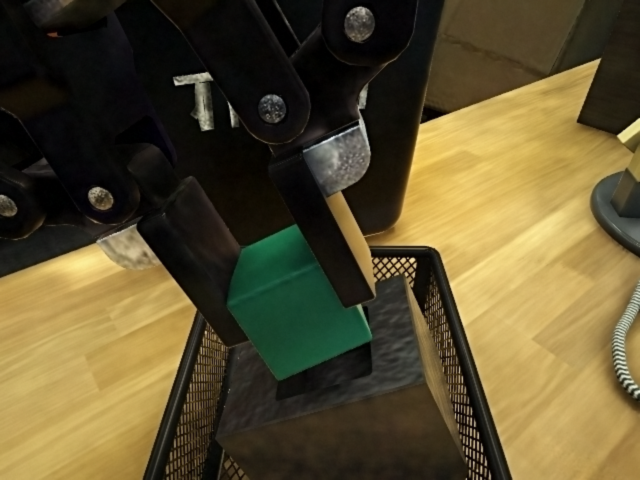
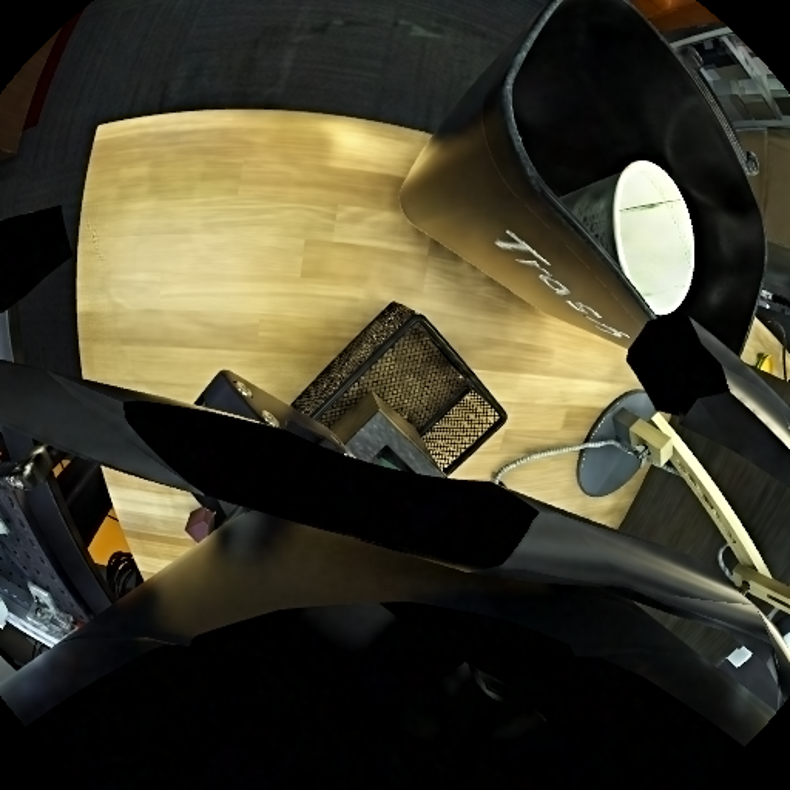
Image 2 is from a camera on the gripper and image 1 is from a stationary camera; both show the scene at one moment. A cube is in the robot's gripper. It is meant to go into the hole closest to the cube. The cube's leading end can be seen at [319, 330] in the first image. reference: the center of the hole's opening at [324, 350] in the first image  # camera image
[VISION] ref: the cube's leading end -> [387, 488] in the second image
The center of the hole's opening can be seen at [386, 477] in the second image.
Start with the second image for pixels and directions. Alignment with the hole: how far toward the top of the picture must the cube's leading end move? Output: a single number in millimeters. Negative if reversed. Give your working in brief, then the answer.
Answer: Leading end at [387, 488], hole at [386, 477]
Gap along the axis ≈ 9.2 mm
Pushed straight in, it lands at [387, 484]
Its miss has a component of 6.6 px toward the bottom of the picture
Scale that way ≈ 1.7 px/mm
Offset = 6.6 / 1.7 = 3.9 mm
Final answer: 3.9
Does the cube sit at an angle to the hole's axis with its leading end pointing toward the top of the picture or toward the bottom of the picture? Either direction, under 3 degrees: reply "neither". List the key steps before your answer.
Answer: Leading end at [387, 488]
10 mm back along its center line: [387, 492]
If it were straight, that would be at [387, 492]
The difference has a component of 0.1 px toward the bottom of the picture
At about 1.86 px/mm, that's 0.1 / 1.86 = 0.1 mm
Its rear end leans asin(0.1 / 10) = 1° that way, so its leading end points toward the top of the picture
Final answer: neither
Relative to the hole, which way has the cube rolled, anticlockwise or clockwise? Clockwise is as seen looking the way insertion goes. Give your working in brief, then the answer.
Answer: Across its leading end, its midline runs from [367, 475] to [406, 500]
Matched to the hole, that would run from [370, 472] to [403, 503]
So it's rolled about 10° anticlockwise
Final answer: anticlockwise
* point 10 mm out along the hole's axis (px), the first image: [309, 324]
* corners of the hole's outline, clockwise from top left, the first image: [286, 331], [368, 305], [372, 374], [274, 401]
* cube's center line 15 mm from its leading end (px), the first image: [294, 287]
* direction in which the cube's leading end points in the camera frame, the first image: [0.42, 0.80, 0.44]
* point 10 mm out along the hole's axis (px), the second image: [386, 481]
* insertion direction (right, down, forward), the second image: [-0.03, 0.02, 1.00]
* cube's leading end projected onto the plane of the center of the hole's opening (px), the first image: [333, 354]
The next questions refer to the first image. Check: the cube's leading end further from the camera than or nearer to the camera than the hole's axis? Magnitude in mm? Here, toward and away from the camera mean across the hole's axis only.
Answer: 3.5 mm nearer
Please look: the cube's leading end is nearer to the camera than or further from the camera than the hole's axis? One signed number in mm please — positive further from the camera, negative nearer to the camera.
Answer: -3.5
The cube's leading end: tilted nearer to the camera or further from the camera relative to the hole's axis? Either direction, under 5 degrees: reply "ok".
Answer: ok
